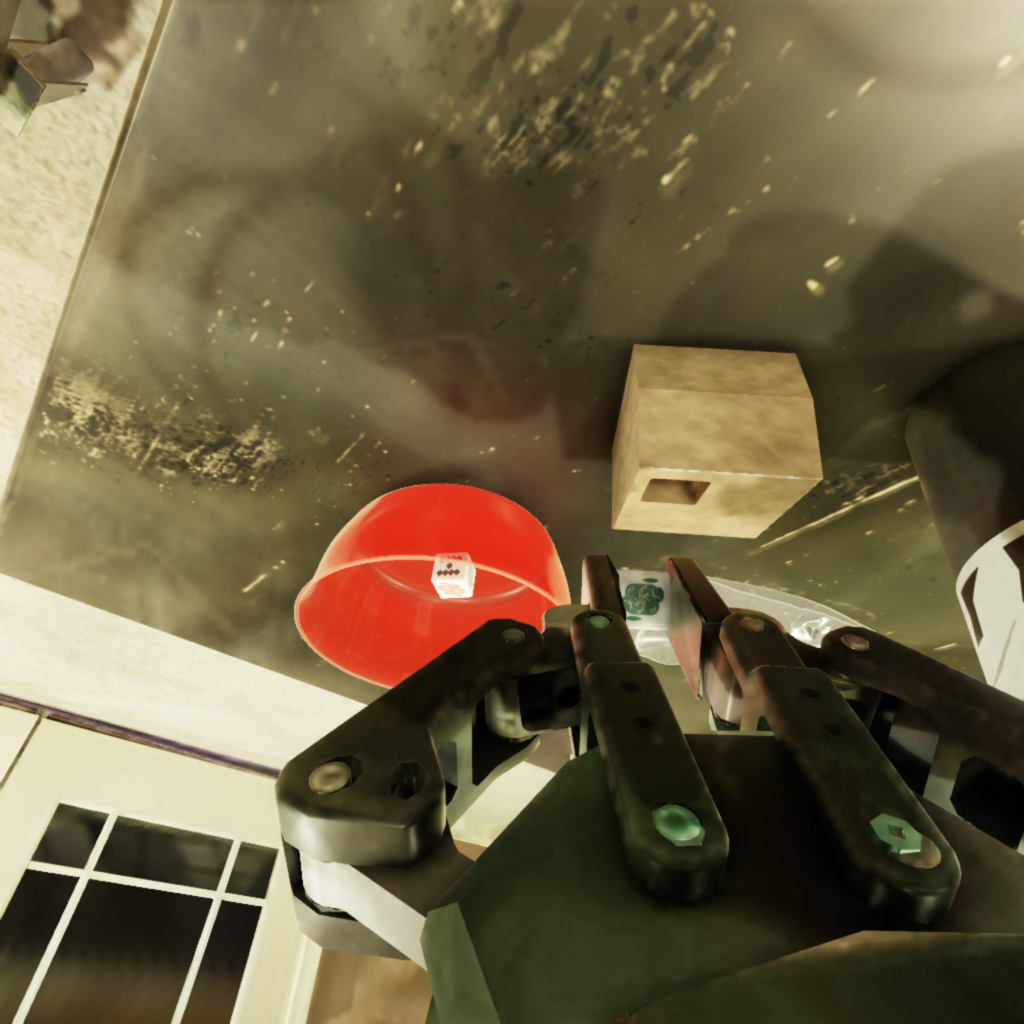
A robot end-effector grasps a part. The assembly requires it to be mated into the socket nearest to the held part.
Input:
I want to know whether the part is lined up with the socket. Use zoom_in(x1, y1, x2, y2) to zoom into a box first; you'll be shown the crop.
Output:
zoom_in(510, 400, 780, 670)
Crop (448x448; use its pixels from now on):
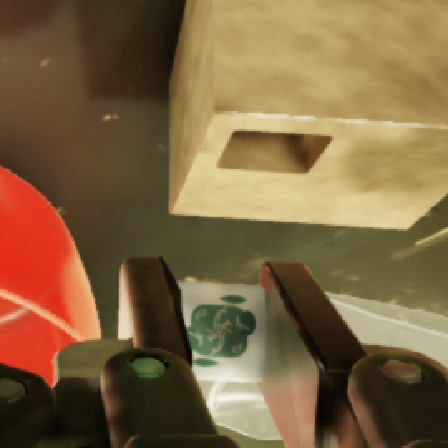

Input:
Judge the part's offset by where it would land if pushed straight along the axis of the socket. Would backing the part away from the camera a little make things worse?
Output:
No

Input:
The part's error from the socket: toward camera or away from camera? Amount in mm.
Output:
Toward camera, 2.9 mm.
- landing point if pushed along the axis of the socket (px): (209, 148)

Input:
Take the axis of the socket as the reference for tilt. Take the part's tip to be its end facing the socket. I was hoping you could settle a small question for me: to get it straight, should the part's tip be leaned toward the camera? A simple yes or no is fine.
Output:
No

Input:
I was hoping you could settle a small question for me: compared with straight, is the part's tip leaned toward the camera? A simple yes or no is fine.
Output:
Yes
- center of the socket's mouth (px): (272, 152)
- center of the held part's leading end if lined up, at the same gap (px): (276, 292)

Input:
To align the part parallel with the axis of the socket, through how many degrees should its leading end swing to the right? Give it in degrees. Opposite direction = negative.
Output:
-1

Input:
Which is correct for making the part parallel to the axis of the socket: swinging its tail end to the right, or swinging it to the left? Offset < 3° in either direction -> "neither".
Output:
neither
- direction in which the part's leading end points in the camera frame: [0.05, -0.98, 0.19]
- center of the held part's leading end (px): (210, 286)
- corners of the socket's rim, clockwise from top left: (234, 129), (335, 136), (306, 174), (214, 168)
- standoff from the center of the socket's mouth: 26.3 mm
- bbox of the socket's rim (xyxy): [214, 129, 335, 174]

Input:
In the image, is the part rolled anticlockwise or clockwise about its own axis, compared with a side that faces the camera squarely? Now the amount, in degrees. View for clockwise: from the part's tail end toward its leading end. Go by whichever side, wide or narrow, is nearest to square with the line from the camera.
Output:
clockwise, 11°
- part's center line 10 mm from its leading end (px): (209, 345)

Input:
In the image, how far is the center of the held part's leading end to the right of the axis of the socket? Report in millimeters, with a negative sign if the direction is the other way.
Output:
-11.1
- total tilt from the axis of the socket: 11°
